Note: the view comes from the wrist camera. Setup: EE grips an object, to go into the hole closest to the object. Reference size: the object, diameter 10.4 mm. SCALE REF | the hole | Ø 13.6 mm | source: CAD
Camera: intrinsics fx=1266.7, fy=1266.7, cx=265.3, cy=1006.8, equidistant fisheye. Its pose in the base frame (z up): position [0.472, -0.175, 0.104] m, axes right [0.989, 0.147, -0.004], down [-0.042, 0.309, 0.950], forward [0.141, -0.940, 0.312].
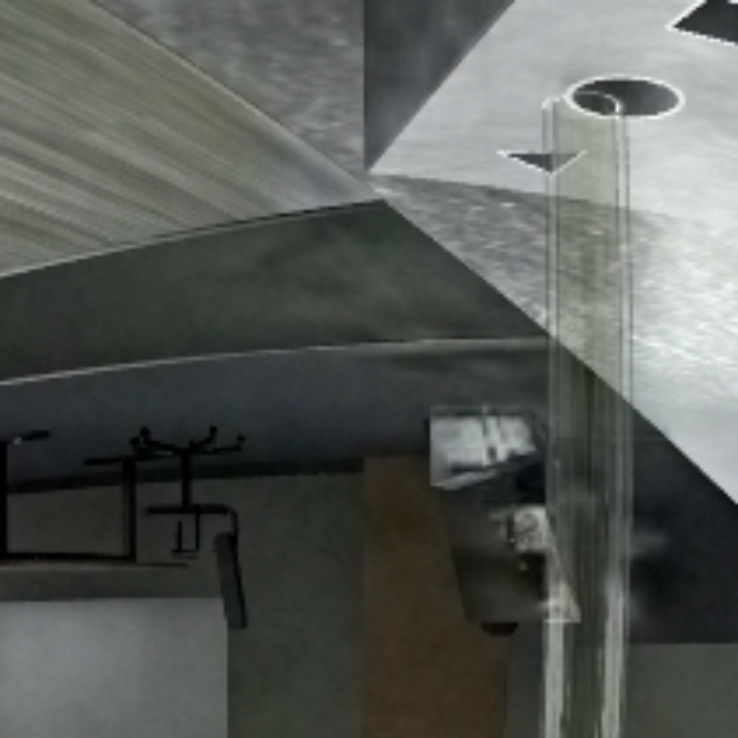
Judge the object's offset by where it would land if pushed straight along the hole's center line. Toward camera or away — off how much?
4 mm toward the camera.
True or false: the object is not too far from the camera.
True
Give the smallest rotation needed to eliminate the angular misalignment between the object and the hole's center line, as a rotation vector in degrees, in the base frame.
[1, 0, 0]
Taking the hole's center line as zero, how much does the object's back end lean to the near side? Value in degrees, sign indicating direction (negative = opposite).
1
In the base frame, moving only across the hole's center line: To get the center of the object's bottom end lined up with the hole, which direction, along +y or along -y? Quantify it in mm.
2 mm -y
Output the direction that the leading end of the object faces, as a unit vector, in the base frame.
[0.00, -0.01, -1.00]
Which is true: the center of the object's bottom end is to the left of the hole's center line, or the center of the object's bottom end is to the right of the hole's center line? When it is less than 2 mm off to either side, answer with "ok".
left
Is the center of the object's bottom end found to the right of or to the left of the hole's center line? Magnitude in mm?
5 mm left
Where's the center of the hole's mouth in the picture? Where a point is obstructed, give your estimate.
x=625, y=98
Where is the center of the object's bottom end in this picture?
x=584, y=105
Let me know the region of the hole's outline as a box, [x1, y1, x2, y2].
[571, 78, 678, 117]
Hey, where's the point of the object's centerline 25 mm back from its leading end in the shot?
x=588, y=286
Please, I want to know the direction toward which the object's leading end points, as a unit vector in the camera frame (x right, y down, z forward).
[0.01, -0.95, -0.30]
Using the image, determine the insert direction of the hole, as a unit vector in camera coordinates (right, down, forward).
[0.00, -0.95, -0.31]
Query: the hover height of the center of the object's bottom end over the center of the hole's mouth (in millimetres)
3
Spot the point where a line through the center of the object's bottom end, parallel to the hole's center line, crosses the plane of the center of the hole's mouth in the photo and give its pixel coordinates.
x=583, y=85
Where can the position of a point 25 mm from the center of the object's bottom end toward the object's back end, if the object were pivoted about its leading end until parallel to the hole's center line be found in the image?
x=588, y=287
